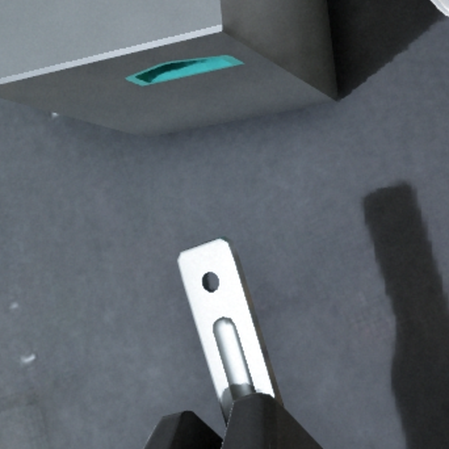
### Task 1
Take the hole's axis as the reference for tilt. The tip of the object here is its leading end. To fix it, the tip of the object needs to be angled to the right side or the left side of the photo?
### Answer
It needs to be angled to the right side.

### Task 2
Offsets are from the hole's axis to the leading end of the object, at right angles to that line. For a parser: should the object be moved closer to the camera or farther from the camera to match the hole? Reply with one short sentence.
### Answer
It should be moved farther from the camera.

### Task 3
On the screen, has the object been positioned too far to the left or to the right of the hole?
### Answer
It has been positioned too far to the right.
